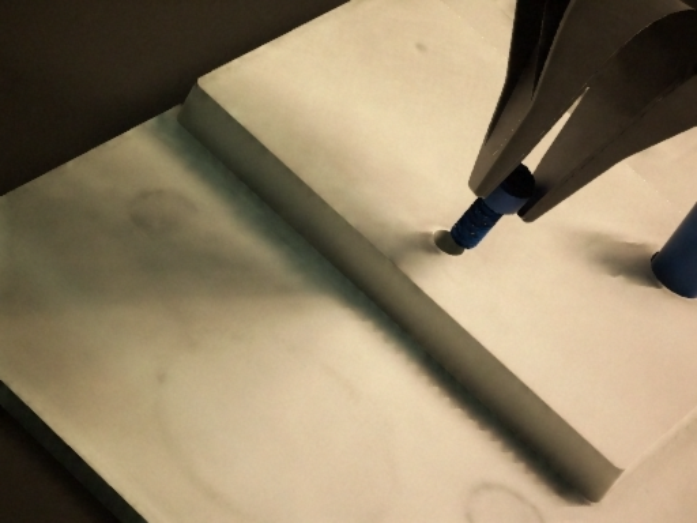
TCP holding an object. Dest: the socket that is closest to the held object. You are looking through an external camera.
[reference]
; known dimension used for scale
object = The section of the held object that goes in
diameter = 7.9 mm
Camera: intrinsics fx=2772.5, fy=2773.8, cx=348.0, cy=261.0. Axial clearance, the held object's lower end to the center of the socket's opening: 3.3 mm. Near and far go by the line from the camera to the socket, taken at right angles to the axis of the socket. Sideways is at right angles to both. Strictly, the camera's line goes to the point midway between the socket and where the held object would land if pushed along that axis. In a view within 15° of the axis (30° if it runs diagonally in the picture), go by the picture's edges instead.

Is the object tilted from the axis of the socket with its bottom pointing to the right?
No
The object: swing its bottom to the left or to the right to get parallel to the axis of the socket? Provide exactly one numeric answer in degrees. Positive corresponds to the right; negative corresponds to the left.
5
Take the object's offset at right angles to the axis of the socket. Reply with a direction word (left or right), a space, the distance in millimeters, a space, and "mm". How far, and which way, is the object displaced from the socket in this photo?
right 2.4 mm
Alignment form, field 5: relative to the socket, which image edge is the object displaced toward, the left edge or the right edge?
Right edge
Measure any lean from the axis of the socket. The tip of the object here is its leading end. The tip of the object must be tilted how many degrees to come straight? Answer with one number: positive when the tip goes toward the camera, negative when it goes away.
+9°
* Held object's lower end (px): (463, 237)
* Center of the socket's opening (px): (448, 242)
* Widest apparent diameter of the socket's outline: 35 px
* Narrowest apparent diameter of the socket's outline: 20 px
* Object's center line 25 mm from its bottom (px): (509, 184)
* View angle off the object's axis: 45°
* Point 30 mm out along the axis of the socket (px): (502, 162)
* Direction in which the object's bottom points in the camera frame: [-0.44, 0.53, 0.73]
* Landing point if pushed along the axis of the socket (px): (457, 246)
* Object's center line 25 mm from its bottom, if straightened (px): (508, 171)
